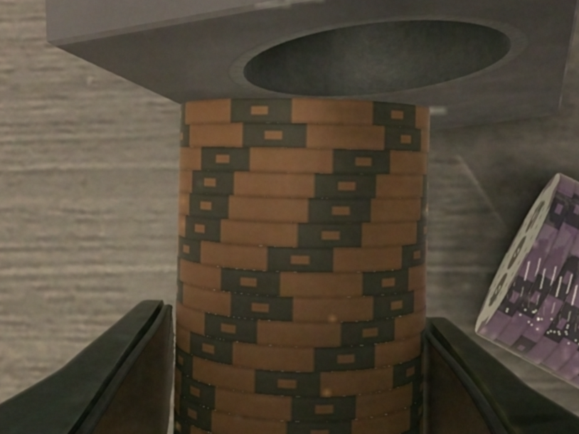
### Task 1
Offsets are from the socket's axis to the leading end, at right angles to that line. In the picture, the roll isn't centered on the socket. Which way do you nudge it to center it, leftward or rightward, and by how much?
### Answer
Rightward, 11.8 mm
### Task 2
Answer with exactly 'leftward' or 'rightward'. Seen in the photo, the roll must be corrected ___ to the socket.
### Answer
rightward
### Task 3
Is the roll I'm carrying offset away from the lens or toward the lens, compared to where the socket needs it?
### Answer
It's offset toward the lens.
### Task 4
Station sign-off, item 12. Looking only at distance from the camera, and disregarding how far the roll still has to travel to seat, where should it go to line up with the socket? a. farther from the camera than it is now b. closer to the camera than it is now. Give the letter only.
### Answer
a
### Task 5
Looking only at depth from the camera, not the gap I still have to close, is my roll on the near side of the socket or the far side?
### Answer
It's on the near side.
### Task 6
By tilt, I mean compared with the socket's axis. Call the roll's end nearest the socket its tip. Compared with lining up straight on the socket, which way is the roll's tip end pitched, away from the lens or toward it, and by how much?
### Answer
Toward the lens, 8°
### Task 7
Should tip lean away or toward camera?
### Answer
away
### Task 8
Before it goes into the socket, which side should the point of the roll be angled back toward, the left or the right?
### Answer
It should be angled back toward the left.
